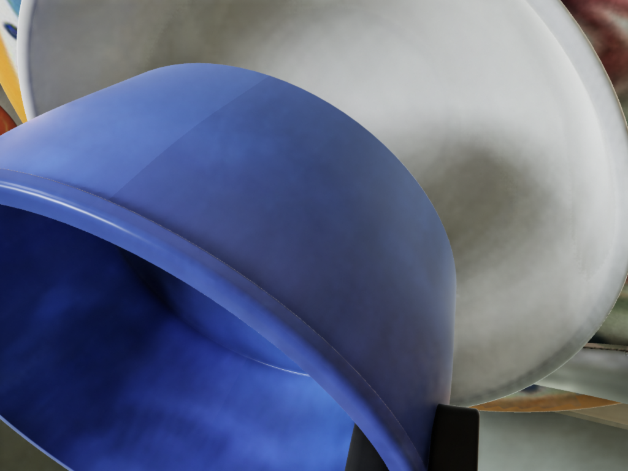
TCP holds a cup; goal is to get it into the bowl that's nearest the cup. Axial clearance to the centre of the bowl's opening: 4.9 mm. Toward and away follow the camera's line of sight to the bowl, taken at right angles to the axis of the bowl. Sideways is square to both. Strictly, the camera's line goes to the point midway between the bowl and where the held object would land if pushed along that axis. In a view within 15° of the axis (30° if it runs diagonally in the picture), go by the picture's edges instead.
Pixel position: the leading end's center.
[260, 245]
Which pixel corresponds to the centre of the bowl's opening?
[285, 208]
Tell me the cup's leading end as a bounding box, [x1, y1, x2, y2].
[91, 62, 457, 373]
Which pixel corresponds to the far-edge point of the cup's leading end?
[203, 326]
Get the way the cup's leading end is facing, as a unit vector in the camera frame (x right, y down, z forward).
[0.38, -0.64, 0.66]
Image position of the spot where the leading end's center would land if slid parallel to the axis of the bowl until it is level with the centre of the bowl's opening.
[269, 232]
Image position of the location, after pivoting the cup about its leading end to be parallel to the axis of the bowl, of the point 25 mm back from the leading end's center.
[206, 321]
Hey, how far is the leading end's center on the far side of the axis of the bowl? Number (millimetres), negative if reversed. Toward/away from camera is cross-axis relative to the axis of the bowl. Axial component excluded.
+10
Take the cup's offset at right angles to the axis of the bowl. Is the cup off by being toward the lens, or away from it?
Away from the lens, 10 mm.
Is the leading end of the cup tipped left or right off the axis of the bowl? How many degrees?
0.6 deg left
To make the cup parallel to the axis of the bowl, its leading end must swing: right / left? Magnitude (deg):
0.6 deg right
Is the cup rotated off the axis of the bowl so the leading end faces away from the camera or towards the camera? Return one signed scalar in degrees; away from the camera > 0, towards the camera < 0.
-0.8
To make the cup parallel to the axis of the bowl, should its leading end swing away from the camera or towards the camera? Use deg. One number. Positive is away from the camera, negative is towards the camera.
+0.8
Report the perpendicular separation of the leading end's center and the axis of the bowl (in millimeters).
10
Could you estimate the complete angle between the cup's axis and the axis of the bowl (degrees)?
1.0
